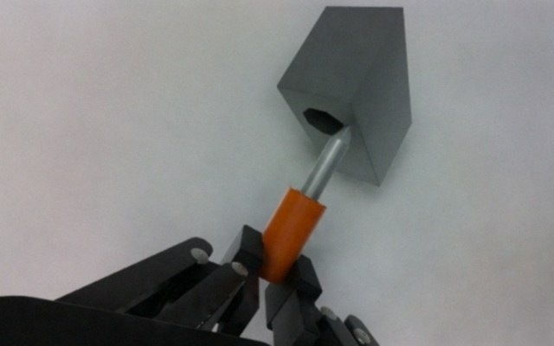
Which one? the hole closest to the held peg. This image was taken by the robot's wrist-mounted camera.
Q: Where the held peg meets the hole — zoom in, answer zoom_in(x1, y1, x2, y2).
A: zoom_in(210, 30, 440, 260)
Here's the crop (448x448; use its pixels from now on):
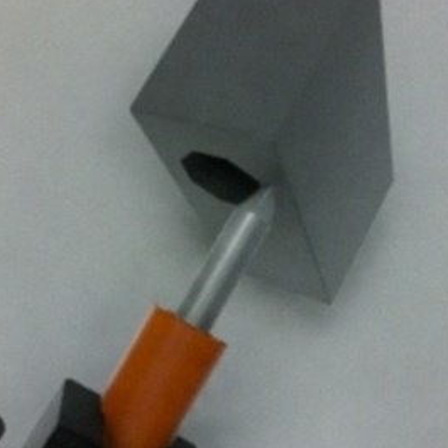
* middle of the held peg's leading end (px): [271, 185]
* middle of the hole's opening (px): [223, 181]
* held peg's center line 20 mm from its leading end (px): [209, 292]
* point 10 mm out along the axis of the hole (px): [196, 227]
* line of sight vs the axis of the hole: 66.7 deg
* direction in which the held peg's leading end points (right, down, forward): [0.50, -0.87, -0.03]
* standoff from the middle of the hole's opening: 1 mm
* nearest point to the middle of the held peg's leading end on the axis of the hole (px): [220, 185]
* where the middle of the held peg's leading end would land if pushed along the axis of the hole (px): [273, 180]
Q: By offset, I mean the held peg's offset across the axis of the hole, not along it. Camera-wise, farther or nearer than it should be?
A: Nearer
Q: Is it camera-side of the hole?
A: Yes.
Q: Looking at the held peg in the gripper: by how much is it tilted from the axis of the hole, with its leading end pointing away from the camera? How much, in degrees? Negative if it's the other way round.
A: -12.1
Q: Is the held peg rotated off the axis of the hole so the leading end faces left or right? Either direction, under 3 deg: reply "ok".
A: ok
